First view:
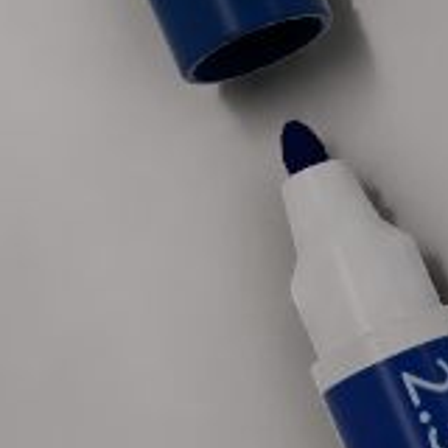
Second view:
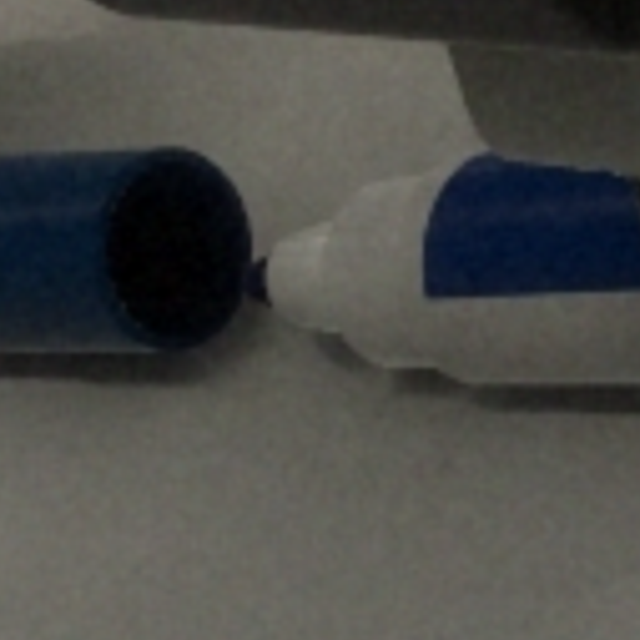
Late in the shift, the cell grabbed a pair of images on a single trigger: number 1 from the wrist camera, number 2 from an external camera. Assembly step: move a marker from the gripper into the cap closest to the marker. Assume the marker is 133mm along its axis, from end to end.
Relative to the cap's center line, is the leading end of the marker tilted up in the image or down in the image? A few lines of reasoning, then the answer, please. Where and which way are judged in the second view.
Leading end at [249, 281]
30 mm back along its center line: [541, 265]
If it were straight, that would be at [547, 281]
The difference has a component of 16.2 px up in the image
At about 15.28 px/mm, that's 16.2 / 15.28 = 1.1 mm
Its tail end leans asin(1.1 / 30) = 2° that way, so its leading end points down in the image
=> Down

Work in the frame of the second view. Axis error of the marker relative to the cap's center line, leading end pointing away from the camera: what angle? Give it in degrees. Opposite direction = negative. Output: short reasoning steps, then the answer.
Leading end at [249, 281]
30 mm back along its center line: [541, 265]
If it were straight, that would be at [547, 281]
The difference has a component of 6.5 px toward the camera
At about 10.28 px/mm, that's 6.5 / 10.28 = 0.6 mm
Its tail end leans asin(0.6 / 30) = 1° that way, so its leading end points away from the camera
=> 1

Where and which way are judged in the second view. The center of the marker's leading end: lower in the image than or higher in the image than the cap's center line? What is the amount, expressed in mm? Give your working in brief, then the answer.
Leading end at [249, 281], cap at [177, 250]
Gap along the axis ≈ 7.3 mm
Pushed straight in, it lands at [189, 282]
Its miss has a component of 32.1 px down in the image
Scale that way ≈ 12.71 px/mm
Offset = 32.1 / 12.71 = 2.5 mm
=> Lower, 2.5 mm

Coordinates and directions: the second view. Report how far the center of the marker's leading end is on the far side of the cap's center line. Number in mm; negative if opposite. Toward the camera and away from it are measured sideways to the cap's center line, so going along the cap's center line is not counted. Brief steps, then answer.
The second view: leading end at [249, 281], cap at [177, 250]
The first view: leading end at [289, 121], cap at [258, 49]
Let g be the gap along the axis, d the offset away from the second view's camera, and s the offset downward in the second view
s ≈ 2.5 mm
In the second view it looks 5.5 mm out along the axis: 0.63 g + 0.78 d - 0.01 s = 5.5
In the first view it looks 7.7 mm out along the axis: 0.97 g + 0.11 d + 0.24 s = 7.7
Solving: g = 7.2 mm, d = 1.3 mm
=> 1.3
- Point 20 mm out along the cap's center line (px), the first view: [337, 231]
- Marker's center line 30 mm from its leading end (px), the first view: [407, 393]
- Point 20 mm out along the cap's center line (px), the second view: [352, 246]
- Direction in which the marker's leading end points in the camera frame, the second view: [-0.60, -0.02, 0.80]
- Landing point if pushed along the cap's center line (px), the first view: [261, 56]

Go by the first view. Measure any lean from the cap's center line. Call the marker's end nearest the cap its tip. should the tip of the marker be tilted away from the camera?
no
